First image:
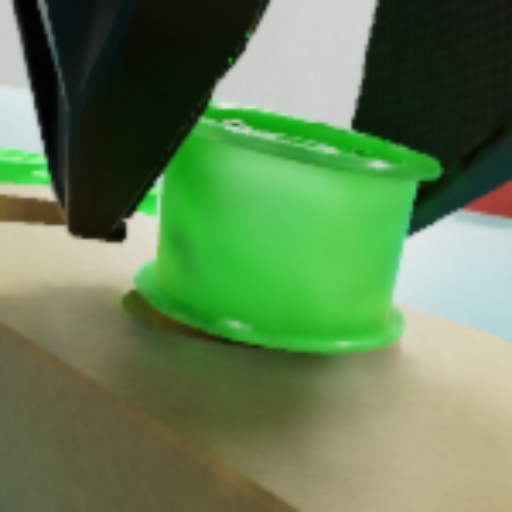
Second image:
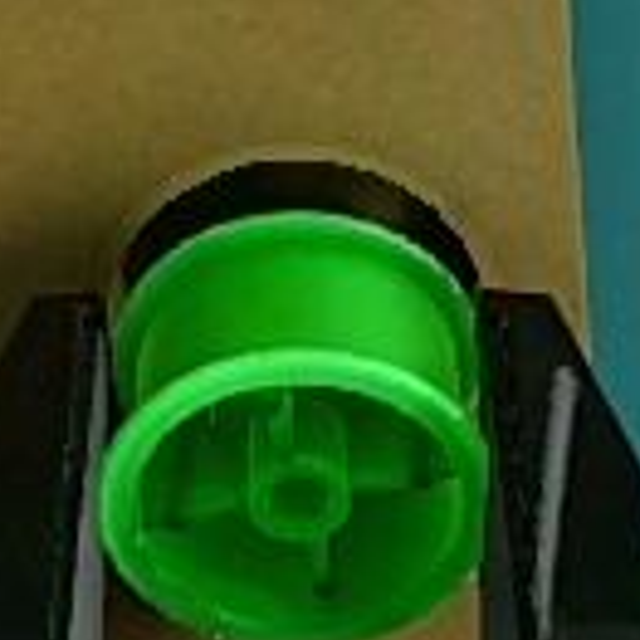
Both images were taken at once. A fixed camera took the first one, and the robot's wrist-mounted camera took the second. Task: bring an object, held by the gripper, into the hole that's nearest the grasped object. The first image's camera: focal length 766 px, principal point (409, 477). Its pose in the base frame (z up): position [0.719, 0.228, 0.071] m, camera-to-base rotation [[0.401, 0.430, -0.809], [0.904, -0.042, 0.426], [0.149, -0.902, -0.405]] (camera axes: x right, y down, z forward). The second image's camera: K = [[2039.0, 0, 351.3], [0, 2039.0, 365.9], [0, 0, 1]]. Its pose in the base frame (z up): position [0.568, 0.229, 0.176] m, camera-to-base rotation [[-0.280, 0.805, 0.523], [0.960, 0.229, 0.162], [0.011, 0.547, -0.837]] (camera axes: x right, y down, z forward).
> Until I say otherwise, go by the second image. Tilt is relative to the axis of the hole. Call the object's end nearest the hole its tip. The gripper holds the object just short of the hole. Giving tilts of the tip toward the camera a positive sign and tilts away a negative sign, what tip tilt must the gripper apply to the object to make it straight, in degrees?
-5°
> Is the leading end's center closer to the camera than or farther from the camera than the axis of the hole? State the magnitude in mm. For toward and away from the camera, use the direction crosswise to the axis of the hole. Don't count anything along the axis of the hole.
Farther, 1.9 mm
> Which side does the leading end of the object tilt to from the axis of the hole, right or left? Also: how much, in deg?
Left, 1 degree
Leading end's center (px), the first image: (274, 303)
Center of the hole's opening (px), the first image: (263, 311)
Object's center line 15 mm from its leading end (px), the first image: (297, 142)
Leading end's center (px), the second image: (298, 361)
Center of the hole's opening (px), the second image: (298, 328)
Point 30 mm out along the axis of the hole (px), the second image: (292, 597)
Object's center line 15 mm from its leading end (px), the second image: (298, 503)
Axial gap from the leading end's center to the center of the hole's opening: 1.4 mm
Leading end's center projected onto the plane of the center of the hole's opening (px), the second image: (298, 350)
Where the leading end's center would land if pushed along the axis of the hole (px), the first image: (273, 316)
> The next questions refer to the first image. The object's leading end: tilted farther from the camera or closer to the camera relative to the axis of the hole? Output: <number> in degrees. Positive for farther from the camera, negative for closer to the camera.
+4
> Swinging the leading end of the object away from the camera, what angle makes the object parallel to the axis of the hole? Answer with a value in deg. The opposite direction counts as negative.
-4
